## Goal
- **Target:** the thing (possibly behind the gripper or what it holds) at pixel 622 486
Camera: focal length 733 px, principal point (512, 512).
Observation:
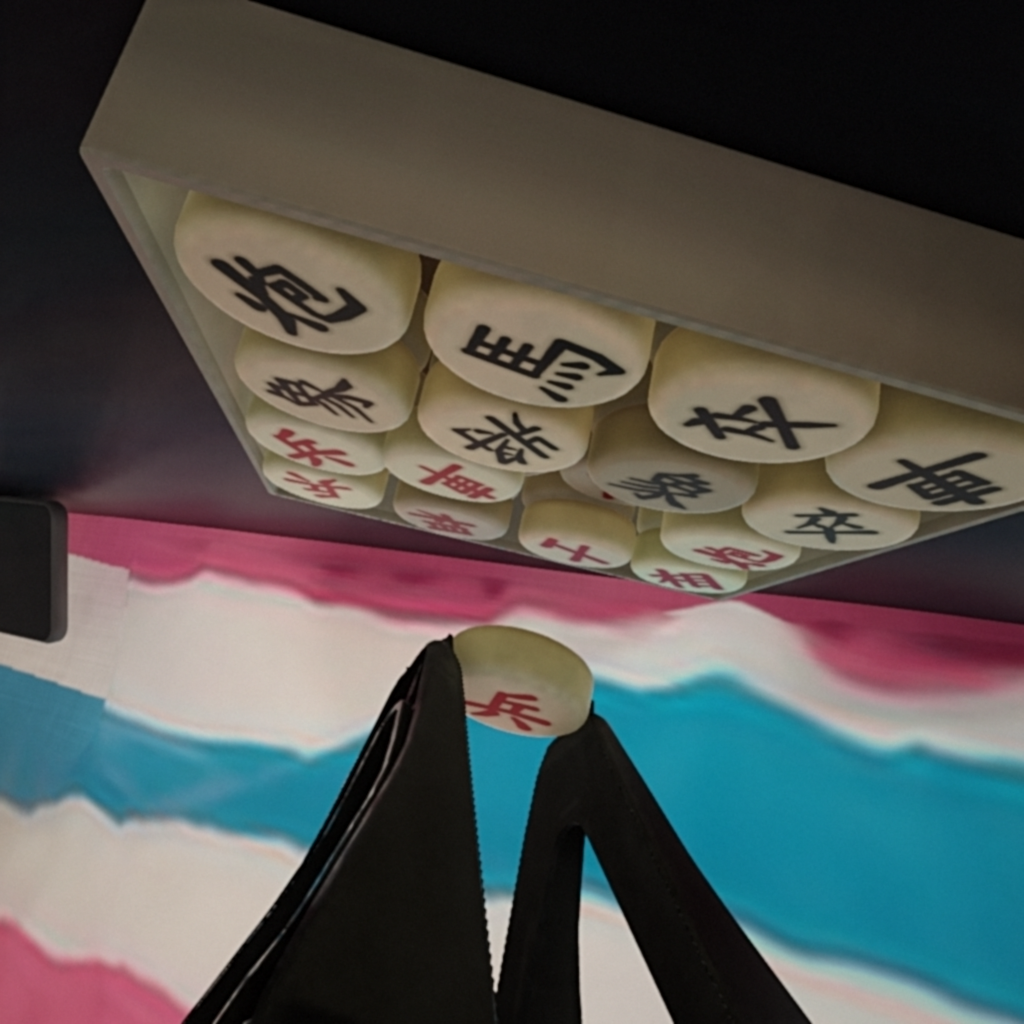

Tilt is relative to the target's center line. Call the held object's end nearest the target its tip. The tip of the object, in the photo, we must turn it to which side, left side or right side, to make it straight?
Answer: left

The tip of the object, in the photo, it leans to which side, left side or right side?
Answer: right

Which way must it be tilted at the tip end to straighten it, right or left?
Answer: left

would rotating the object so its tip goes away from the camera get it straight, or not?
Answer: no

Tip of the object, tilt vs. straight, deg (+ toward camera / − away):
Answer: -20°

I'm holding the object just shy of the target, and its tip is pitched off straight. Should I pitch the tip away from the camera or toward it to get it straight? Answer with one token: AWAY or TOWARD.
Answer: TOWARD

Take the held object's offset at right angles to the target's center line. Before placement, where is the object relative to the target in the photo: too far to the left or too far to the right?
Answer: It's too far to the left.

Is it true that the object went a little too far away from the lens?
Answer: No

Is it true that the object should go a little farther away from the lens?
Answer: Yes

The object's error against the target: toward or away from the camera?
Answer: Toward
